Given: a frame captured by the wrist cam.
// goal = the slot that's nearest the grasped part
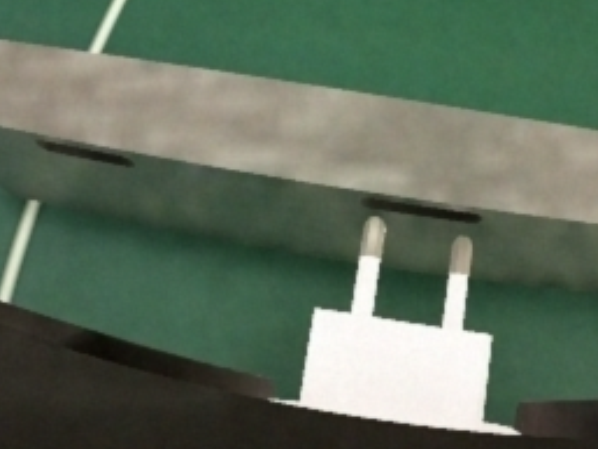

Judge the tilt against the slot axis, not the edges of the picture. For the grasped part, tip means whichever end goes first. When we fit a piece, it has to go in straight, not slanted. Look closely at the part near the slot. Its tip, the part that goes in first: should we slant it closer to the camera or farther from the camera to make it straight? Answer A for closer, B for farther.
B
